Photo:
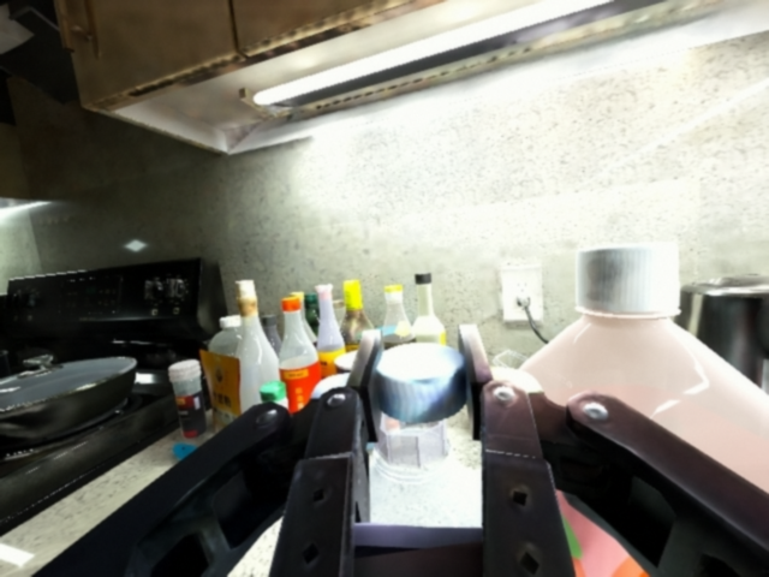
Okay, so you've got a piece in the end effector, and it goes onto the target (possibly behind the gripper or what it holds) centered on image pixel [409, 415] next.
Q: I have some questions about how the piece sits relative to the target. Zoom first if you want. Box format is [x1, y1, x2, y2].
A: [360, 270, 550, 460]
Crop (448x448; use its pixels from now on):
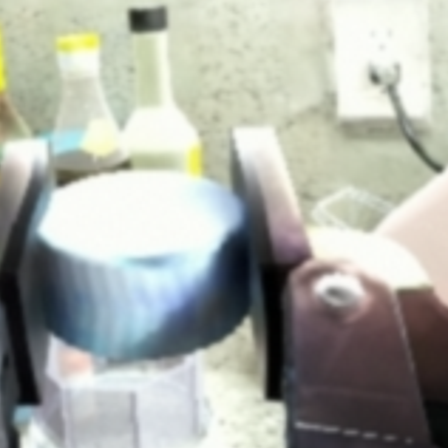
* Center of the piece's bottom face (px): [142, 295]
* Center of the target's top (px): [114, 341]
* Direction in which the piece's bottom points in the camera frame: [0.09, 0.98, 0.19]
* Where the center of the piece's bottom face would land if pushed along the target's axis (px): [145, 338]

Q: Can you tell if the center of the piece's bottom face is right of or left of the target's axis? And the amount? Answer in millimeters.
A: Right, 4.8 mm

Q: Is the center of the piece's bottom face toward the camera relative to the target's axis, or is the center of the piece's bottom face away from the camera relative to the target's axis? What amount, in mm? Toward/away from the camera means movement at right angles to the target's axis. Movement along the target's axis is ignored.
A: Away, 0.3 mm

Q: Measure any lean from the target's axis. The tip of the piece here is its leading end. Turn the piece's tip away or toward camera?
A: toward
